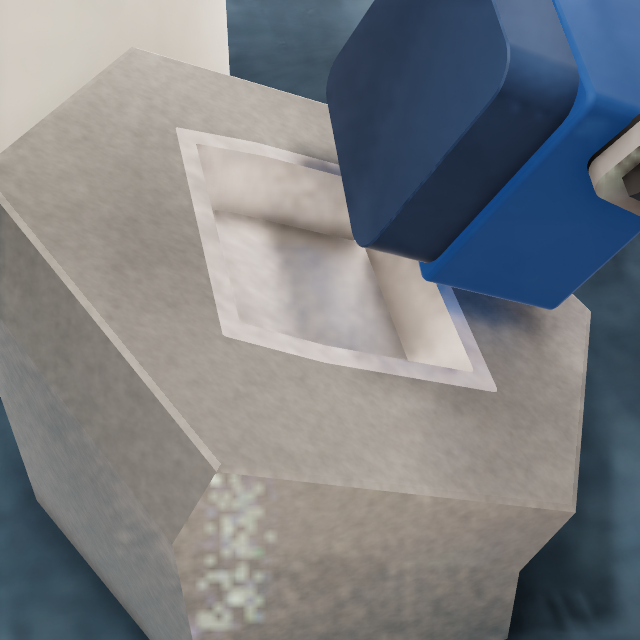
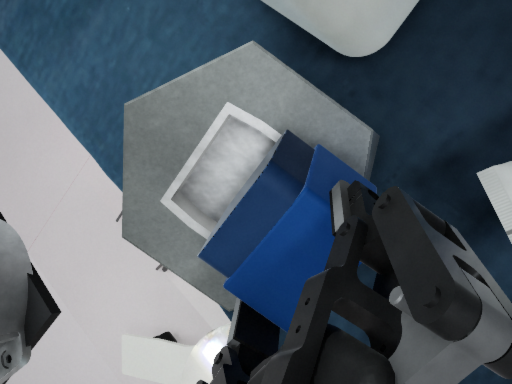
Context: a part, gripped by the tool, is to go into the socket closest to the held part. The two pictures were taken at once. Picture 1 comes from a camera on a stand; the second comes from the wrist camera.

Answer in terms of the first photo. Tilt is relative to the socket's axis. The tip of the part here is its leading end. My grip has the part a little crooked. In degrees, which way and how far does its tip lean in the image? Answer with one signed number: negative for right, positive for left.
6°
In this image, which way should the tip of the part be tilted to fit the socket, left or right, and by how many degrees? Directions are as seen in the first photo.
Right, 6 degrees
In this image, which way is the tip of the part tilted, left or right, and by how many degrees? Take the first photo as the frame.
Left, 6 degrees
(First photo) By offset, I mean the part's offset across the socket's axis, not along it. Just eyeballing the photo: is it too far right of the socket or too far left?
It's too far right.
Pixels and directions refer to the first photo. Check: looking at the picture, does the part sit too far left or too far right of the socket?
Too far right
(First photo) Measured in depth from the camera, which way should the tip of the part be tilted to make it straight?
Toward the camera
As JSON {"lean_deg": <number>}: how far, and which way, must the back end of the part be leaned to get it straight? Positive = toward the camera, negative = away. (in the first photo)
{"lean_deg": -9}
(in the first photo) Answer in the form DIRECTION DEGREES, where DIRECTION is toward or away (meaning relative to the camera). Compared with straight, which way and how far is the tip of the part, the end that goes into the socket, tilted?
away 9
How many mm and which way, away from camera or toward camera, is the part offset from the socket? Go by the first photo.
31.1 mm away from the camera.
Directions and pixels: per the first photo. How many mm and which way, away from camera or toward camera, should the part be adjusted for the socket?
31.1 mm toward the camera.
